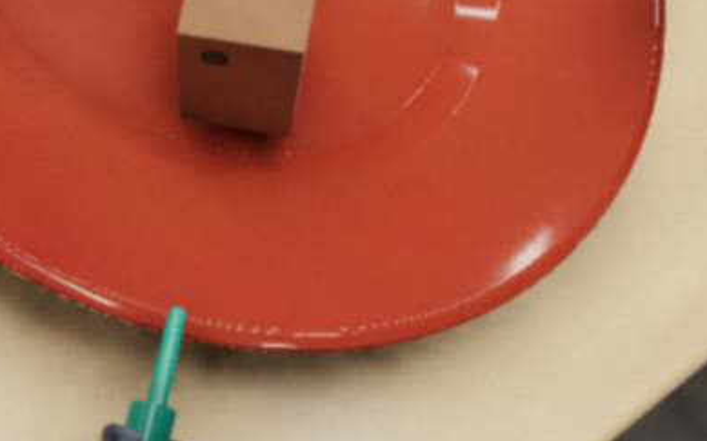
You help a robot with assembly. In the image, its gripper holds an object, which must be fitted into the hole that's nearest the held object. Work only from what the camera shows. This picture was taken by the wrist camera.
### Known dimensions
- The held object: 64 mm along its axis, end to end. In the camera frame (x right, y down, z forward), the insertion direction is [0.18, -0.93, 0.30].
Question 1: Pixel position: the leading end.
(178, 307)
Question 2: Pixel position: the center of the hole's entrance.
(214, 57)
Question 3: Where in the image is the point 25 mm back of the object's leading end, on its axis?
(152, 424)
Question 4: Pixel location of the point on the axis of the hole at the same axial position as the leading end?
(159, 314)
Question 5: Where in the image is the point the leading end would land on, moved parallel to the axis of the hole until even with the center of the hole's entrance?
(233, 45)
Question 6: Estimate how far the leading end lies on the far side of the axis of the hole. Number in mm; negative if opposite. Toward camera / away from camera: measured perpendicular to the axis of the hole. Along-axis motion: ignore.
-5.9
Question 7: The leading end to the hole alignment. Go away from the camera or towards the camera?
Away
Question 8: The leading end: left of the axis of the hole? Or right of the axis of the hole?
Right
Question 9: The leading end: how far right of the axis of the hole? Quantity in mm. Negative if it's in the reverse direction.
3.6
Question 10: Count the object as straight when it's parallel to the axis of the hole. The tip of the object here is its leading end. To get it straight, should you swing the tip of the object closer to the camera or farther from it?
farther
